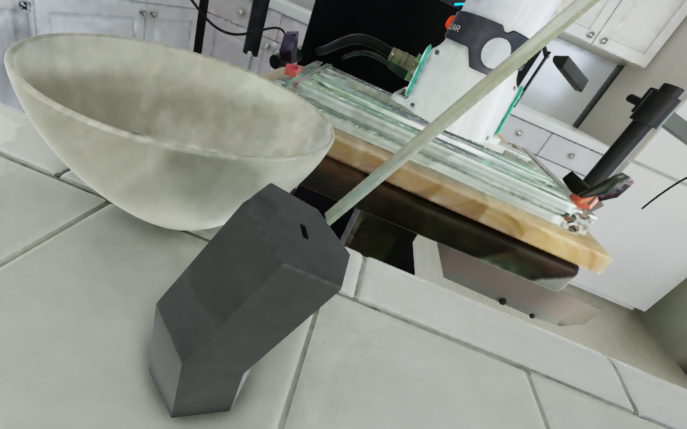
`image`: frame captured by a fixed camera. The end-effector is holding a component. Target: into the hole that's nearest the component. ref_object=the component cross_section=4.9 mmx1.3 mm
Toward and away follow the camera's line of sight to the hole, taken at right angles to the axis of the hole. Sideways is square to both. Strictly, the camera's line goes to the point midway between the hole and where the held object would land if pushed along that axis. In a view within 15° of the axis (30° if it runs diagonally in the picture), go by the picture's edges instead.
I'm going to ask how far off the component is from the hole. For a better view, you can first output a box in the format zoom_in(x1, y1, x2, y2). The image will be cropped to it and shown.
zoom_in(260, 150, 410, 300)
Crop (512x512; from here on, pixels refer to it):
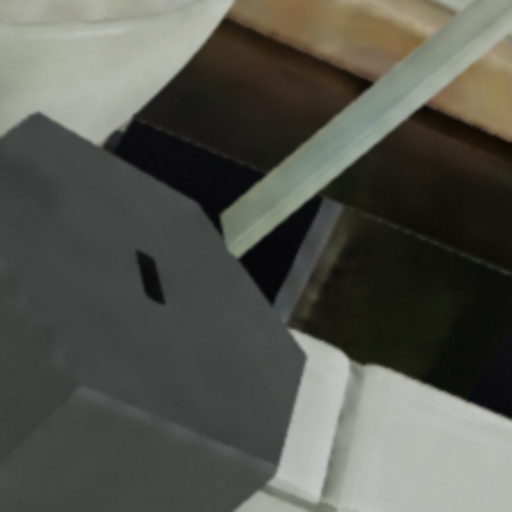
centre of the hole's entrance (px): (150, 276)
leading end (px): (228, 236)
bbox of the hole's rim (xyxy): [134, 248, 166, 306]
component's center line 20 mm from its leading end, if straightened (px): (417, 50)
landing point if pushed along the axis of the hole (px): (173, 290)

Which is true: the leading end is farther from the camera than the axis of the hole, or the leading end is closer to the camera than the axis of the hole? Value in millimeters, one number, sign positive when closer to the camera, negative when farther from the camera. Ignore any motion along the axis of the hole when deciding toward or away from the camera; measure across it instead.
-1.1

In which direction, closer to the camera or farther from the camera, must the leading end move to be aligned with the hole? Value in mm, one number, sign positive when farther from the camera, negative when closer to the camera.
-1.1

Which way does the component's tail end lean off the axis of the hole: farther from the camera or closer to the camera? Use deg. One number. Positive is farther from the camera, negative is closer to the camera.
4

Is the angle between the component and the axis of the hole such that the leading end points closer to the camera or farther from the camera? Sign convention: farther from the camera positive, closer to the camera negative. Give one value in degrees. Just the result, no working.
-4

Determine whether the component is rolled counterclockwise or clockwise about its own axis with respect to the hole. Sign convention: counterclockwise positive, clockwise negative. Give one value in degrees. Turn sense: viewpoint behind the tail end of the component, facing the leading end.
-8

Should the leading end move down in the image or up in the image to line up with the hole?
up

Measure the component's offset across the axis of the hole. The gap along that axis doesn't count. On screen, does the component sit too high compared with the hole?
No

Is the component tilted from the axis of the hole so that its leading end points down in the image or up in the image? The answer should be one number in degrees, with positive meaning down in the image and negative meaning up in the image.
-4

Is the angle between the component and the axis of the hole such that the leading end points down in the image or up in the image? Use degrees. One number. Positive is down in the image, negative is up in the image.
-4
